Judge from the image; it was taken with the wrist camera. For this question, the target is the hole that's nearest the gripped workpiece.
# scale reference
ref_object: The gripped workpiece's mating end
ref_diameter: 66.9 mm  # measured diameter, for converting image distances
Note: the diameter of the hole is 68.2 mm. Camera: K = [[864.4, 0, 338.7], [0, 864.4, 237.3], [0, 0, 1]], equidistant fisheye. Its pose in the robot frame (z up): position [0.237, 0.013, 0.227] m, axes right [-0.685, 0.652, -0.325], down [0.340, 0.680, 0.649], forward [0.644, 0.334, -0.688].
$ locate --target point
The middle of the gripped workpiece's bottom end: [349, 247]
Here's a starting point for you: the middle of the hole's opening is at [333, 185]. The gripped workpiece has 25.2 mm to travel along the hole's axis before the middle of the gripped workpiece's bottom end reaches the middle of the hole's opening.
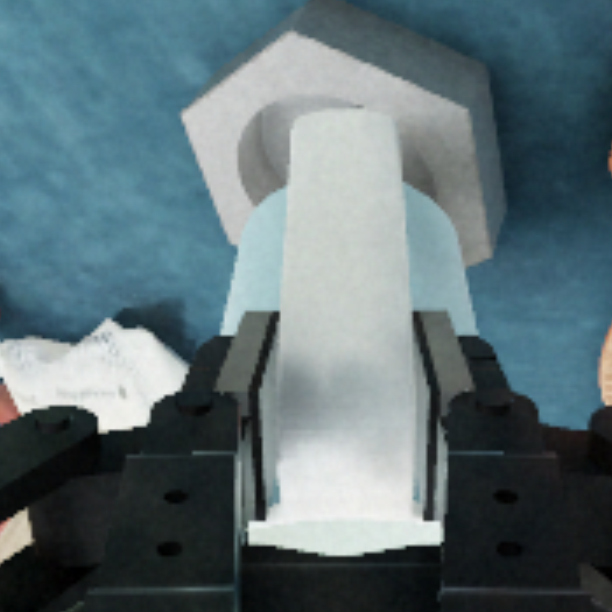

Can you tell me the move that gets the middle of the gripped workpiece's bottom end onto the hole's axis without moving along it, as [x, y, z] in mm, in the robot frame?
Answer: [9.5, -9.8, 0.0]

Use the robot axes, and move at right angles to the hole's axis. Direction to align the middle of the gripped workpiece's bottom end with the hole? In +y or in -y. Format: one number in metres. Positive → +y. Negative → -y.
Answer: -0.0098

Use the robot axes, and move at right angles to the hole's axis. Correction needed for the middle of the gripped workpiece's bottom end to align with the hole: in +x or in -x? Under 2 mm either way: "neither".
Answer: +x

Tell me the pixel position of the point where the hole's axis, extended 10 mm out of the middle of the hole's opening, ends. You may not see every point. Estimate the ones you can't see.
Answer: [323, 204]

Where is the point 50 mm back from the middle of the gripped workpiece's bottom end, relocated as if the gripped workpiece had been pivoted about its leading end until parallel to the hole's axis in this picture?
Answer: [287, 374]

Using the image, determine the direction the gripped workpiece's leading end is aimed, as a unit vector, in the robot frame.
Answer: [0.18, -0.27, -0.95]

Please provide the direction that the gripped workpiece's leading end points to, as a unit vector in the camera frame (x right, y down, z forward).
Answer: [0.01, -0.73, 0.68]

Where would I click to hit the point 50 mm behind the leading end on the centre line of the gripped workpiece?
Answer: [348, 389]

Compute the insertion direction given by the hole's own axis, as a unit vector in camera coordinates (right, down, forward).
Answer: [0.32, -0.65, 0.69]

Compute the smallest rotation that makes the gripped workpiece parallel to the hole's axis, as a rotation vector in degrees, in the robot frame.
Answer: [16, 11, 0]

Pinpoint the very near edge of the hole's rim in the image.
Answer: [370, 109]

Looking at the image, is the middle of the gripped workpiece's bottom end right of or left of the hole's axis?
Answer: Right

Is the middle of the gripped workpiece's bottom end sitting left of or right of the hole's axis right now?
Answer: Right

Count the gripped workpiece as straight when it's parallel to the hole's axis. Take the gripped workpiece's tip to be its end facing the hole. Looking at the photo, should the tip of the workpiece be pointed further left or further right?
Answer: It should be pointed further right.

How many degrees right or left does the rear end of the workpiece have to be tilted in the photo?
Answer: 19° left.

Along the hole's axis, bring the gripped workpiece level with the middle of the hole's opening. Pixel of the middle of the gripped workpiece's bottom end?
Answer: [374, 195]
